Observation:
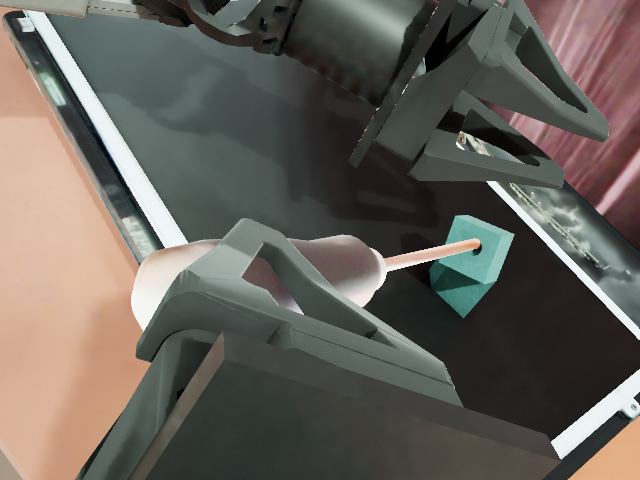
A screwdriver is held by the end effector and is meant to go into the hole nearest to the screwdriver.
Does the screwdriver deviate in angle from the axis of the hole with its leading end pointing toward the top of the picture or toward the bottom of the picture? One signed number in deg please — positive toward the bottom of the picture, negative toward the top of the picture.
-0.4
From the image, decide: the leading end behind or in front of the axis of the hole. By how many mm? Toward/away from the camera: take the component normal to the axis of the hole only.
In front, 3.4 mm
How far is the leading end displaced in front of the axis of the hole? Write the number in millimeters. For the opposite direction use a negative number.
3.4
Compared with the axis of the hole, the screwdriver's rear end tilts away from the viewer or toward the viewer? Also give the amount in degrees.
Toward, 0.8 degrees
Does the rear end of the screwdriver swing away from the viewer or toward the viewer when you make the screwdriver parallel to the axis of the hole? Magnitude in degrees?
Away, 0.8 degrees
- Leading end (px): (475, 243)
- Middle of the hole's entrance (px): (474, 247)
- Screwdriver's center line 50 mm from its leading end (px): (433, 250)
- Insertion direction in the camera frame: [0.62, -0.06, 0.78]
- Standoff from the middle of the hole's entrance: 4.9 mm
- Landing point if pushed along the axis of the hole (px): (479, 243)
